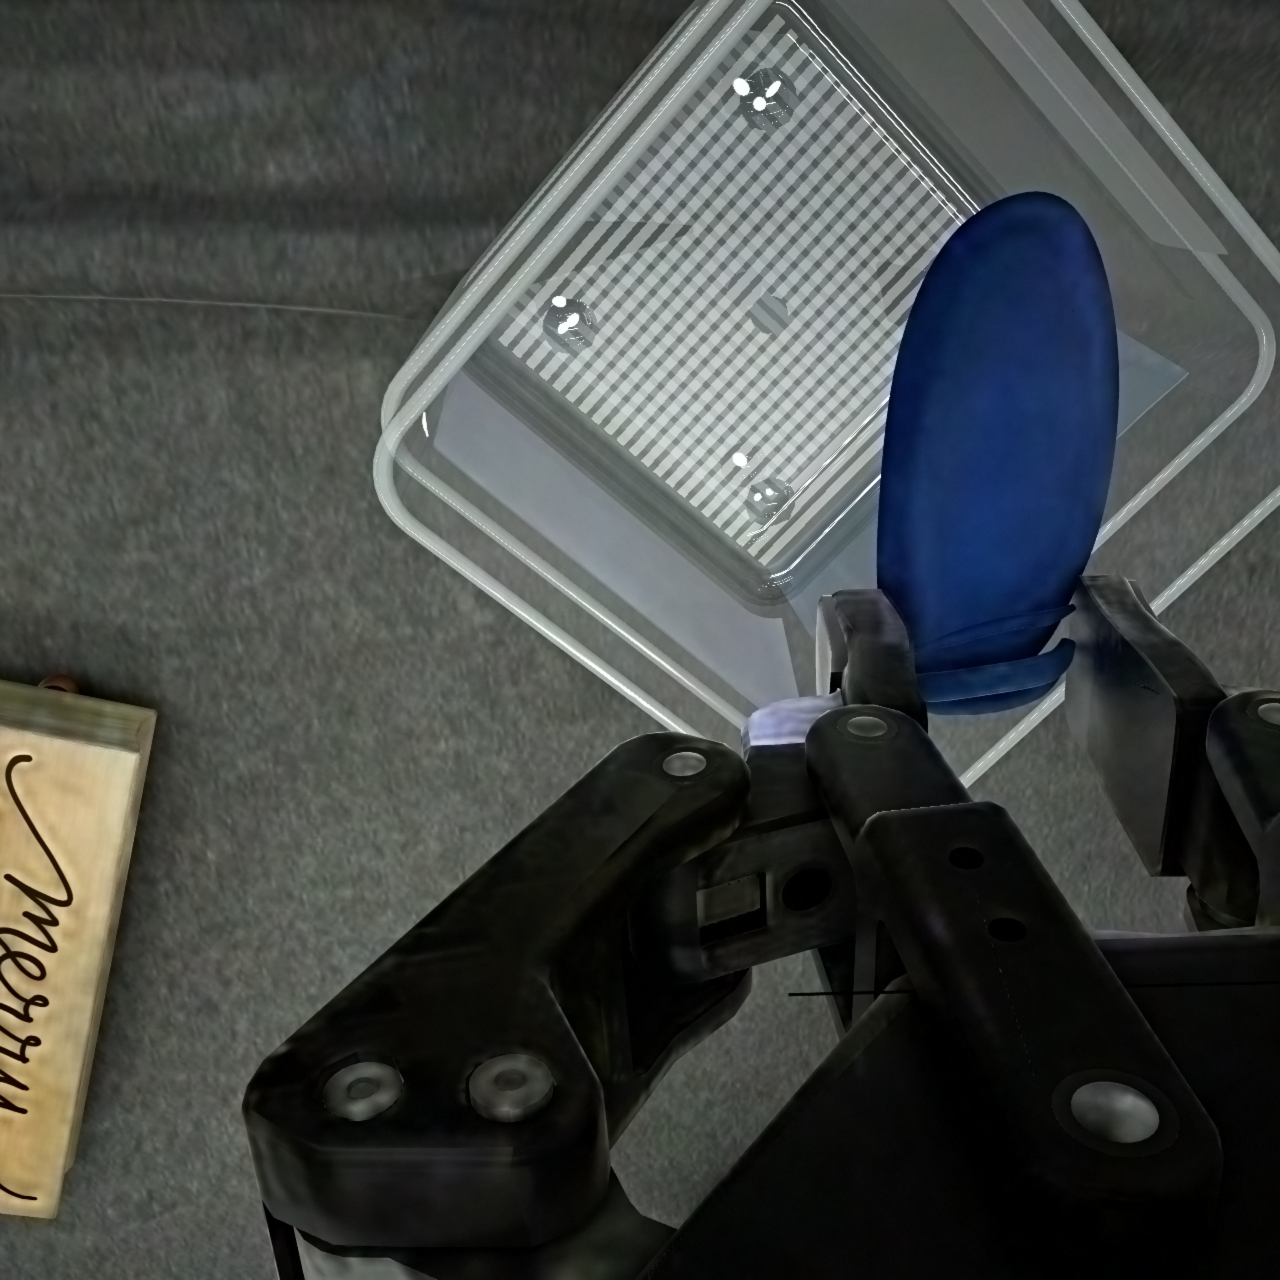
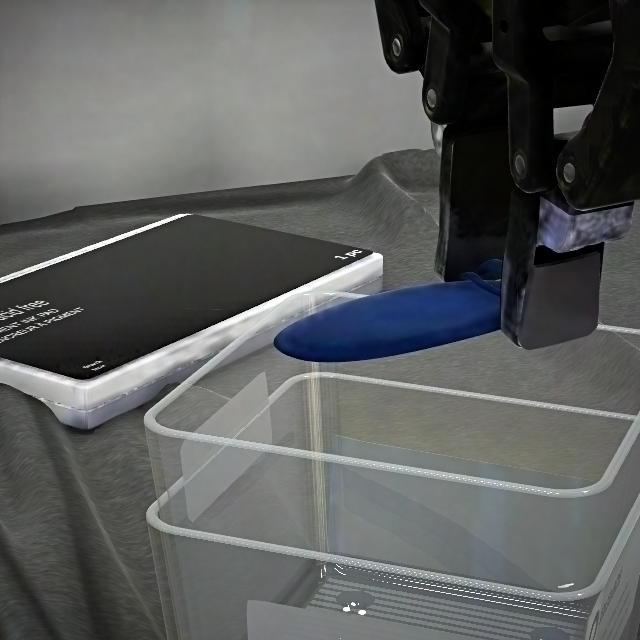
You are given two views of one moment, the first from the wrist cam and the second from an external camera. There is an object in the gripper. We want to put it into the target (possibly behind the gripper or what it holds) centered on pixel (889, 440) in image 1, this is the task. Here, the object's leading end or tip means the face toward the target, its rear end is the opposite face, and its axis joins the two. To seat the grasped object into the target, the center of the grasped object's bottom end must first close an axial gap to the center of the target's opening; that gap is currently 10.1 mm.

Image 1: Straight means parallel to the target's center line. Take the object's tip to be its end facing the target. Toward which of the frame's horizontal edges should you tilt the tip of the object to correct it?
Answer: Toward the top edge
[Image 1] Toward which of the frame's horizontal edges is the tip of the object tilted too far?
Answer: Toward the bottom edge
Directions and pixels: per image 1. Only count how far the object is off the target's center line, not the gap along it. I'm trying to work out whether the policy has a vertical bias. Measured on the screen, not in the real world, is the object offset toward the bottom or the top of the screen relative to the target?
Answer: Bottom
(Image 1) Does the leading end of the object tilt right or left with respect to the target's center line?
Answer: Right
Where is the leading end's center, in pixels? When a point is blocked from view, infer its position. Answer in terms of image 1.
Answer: (995, 468)
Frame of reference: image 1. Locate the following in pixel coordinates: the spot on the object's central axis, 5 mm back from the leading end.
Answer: (1005, 477)
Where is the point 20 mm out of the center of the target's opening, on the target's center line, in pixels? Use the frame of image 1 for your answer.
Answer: (939, 493)
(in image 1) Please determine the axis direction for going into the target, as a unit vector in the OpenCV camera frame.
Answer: [-0.12, -0.44, 0.89]
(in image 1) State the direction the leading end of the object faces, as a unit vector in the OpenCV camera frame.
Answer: [0.01, -0.34, 0.94]
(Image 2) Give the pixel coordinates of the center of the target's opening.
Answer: (427, 377)
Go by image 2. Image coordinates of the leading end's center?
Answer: (412, 319)
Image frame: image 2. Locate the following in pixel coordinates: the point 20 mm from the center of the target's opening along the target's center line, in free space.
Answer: (430, 292)
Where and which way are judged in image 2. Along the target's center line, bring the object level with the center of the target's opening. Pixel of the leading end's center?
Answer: (411, 361)
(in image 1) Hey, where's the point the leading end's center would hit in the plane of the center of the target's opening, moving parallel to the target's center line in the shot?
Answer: (967, 443)
